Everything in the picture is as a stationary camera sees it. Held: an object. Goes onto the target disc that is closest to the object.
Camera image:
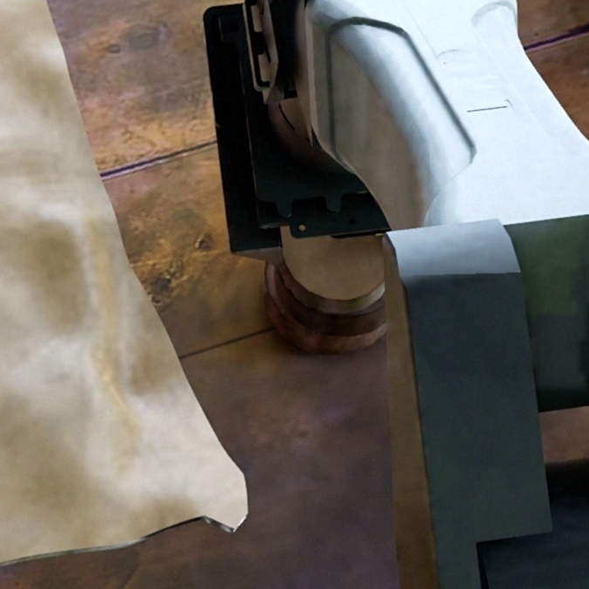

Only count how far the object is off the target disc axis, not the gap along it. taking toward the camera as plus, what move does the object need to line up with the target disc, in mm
-6.6 mm

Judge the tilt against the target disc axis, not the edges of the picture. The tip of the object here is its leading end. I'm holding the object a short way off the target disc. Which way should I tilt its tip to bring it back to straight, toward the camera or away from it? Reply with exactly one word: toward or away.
toward

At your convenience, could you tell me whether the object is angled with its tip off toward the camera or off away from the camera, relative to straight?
Away

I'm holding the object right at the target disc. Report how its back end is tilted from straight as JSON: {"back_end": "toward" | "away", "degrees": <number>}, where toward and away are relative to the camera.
{"back_end": "toward", "degrees": 10}

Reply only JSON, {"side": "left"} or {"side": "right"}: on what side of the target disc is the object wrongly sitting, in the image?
{"side": "left"}

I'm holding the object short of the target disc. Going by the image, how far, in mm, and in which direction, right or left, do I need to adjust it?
2.3 mm, right
